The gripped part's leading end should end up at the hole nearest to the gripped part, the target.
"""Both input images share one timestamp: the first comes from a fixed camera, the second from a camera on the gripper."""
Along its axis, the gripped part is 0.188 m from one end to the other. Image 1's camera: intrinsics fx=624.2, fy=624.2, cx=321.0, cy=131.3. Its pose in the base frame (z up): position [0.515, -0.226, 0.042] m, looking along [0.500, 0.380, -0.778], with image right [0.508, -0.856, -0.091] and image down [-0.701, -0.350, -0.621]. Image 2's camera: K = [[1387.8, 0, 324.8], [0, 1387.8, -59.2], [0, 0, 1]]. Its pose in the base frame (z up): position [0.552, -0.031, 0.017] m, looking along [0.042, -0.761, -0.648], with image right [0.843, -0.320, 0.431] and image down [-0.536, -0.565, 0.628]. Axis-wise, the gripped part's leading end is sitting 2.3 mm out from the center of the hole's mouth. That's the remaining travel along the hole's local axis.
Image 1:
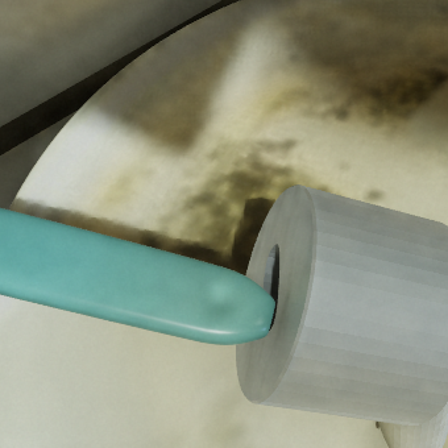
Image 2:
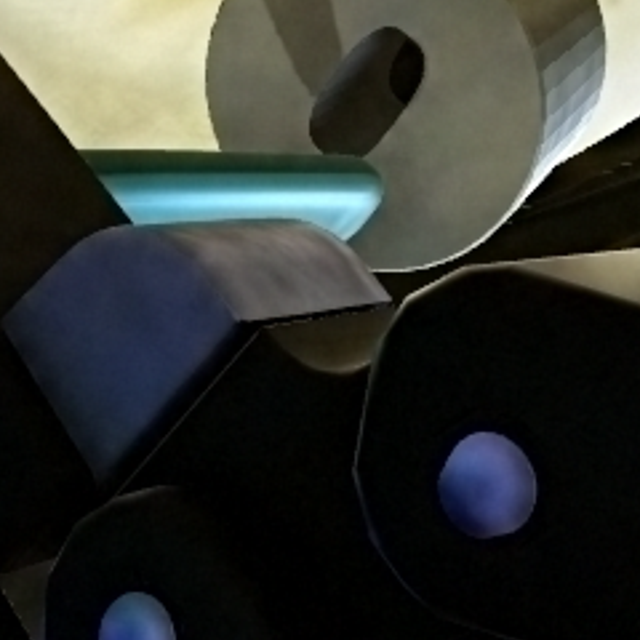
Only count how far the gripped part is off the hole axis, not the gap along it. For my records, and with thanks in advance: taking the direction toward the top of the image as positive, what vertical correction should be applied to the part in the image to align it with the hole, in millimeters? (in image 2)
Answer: +14 mm
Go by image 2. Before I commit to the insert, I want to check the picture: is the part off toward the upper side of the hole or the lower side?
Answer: It's off toward the lower side in the picture.
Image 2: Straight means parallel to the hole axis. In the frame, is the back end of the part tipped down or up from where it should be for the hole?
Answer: up
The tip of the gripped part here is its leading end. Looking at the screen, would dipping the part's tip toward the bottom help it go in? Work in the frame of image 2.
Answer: No
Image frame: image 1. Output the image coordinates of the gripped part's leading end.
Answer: x=271, y=318
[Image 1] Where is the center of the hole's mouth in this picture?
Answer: x=270, y=287
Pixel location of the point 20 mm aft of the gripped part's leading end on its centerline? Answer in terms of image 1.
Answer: x=171, y=293
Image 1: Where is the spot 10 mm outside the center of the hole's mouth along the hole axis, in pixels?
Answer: x=226, y=278
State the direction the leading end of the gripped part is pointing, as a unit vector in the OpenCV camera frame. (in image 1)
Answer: [0.96, 0.26, 0.05]
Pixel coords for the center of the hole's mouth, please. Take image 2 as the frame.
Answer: x=365, y=95
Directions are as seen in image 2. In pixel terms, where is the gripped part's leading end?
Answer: x=361, y=206
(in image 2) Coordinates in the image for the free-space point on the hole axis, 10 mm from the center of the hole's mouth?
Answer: x=335, y=114
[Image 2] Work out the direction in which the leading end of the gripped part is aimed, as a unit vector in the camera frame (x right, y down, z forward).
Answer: [0.44, 0.14, 0.89]
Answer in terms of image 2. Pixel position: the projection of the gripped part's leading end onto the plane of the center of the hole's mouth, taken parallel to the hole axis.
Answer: x=367, y=201
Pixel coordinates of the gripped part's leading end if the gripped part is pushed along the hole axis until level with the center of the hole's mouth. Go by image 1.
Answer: x=283, y=320
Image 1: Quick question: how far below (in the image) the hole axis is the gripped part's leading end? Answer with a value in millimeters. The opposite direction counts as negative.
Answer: 6
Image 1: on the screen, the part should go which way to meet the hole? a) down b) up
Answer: b
